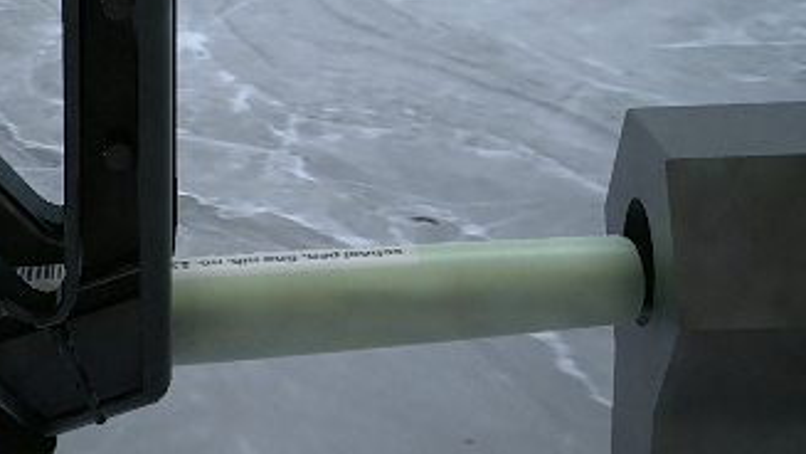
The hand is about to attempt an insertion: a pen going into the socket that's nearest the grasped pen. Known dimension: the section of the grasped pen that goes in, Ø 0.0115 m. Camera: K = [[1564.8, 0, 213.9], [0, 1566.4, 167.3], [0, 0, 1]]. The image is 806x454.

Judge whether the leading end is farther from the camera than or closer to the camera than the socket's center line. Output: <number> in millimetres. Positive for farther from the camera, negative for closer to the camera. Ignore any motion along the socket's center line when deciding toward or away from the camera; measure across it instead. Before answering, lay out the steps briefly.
Leading end at (636, 278), socket at (638, 262)
Gap along the axis ≈ 0.5 mm
Pushed straight in, it lands at (641, 278)
Its miss has a component of 2.7 px closer to the camera
Scale that way ≈ 2.17 px/mm
Offset = 2.7 / 2.17 = 1.2 mm
=> -1.2
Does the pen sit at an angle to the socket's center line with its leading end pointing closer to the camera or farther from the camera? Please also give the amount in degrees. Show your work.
If it were straight, the pen would be seen about 77° from end-on
It's seen about 74° from end-on
Its back end leans 77 - 74 = 3° closer to the camera, so its leading end points farther from the camera
=> Farther, 3 degrees
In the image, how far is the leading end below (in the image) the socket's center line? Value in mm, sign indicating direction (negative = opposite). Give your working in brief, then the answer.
Leading end at (636, 278), socket at (638, 262)
Gap along the axis ≈ 0.5 mm
Pushed straight in, it lands at (641, 278)
Its miss has a component of 15.8 px down in the image
Scale that way ≈ 9.11 px/mm
Offset = 15.8 / 9.11 = 1.7 mm
=> 1.7
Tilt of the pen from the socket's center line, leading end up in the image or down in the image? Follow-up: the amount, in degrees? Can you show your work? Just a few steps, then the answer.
Leading end at (636, 278)
30 mm back along its center line: (364, 297)
If it were straight, that would be at (363, 287)
The difference has a component of 9.9 px down in the image
At about 9.14 px/mm, that's 9.9 / 9.14 = 1.1 mm
Its back end leans asin(1.1 / 30) = 2° that way, so its leading end points up in the image
=> Up, 2 degrees
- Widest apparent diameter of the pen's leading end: 86 px
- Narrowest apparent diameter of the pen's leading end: 24 px
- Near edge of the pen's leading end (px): (649, 278)
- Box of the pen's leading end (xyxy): [624, 235, 649, 321]
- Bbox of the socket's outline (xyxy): [623, 197, 654, 327]
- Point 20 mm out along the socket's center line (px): (456, 268)
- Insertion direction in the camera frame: [1.00, -0.04, -0.03]
